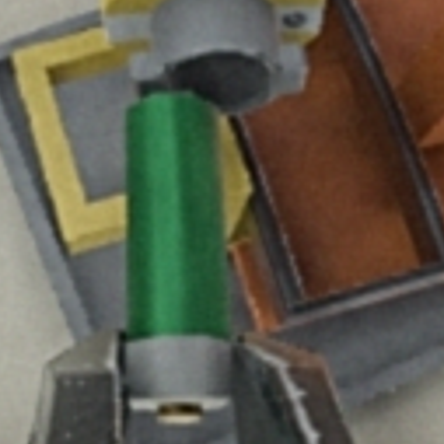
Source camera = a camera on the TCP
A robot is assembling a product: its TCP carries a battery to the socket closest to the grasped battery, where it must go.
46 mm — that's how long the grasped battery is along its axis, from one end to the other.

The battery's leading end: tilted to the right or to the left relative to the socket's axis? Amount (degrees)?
Right, 1°

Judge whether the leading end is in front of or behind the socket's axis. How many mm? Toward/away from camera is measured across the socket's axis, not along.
Behind, 2.5 mm

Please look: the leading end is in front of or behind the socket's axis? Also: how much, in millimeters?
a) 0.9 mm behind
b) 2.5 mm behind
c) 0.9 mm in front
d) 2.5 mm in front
b

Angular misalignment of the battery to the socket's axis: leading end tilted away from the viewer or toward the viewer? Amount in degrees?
Toward, 1°
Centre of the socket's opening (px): [219, 85]
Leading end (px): [170, 113]
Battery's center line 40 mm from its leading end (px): [178, 375]
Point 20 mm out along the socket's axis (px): [229, 206]
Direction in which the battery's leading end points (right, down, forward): [-0.02, -0.99, 0.14]
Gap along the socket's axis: 3.0 mm
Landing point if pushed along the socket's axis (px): [169, 96]
